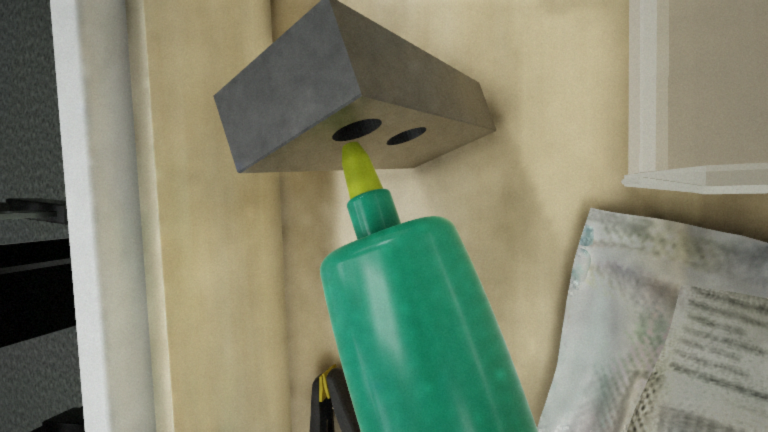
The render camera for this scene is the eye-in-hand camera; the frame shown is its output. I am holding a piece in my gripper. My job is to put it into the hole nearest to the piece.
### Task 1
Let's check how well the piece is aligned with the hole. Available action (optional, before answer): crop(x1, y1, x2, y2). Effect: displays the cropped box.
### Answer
crop(220, 70, 450, 300)
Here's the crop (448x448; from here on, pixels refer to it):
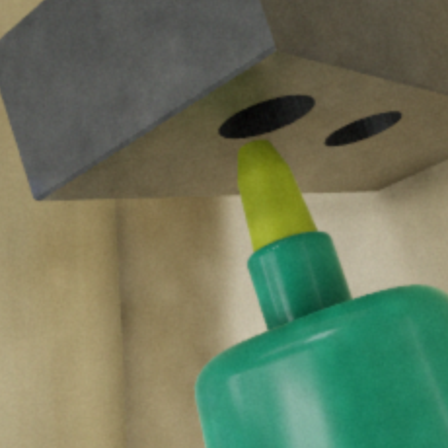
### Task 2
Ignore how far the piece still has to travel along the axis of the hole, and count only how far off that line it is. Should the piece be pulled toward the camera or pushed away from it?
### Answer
pulled
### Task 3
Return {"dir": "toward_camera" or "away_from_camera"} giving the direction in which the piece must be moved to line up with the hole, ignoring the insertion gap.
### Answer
{"dir": "toward_camera"}
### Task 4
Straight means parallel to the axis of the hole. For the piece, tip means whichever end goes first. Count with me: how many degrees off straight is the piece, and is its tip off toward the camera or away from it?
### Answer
4 degrees, away from the camera.
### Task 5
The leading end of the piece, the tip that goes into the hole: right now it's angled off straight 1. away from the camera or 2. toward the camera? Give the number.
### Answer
1
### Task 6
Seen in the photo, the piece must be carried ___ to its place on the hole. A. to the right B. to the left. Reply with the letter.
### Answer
A
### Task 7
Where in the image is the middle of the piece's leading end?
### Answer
[253, 145]
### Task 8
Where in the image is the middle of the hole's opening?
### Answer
[267, 117]
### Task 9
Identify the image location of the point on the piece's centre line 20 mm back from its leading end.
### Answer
[294, 266]
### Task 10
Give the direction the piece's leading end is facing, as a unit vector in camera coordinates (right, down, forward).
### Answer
[-0.32, -0.94, 0.14]
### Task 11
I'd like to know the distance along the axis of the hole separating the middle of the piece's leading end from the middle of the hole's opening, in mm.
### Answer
2.0
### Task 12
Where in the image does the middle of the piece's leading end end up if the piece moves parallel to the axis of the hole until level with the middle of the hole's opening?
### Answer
[249, 133]
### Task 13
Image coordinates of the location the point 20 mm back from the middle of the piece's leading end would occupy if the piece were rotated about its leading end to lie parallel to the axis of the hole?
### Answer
[294, 267]
